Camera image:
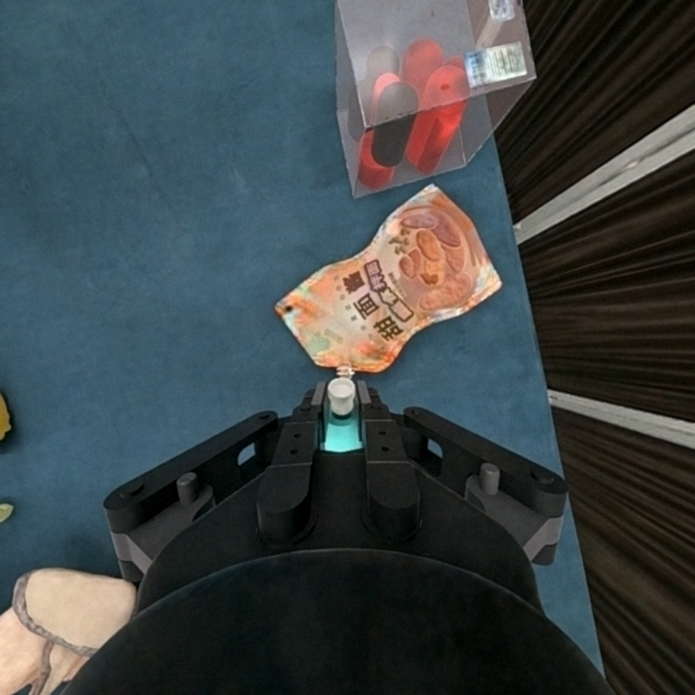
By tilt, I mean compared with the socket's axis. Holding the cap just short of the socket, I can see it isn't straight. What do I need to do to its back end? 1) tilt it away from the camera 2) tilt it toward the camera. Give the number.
1

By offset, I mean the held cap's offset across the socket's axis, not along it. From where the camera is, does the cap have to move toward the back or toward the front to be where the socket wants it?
back

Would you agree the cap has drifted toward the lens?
Yes
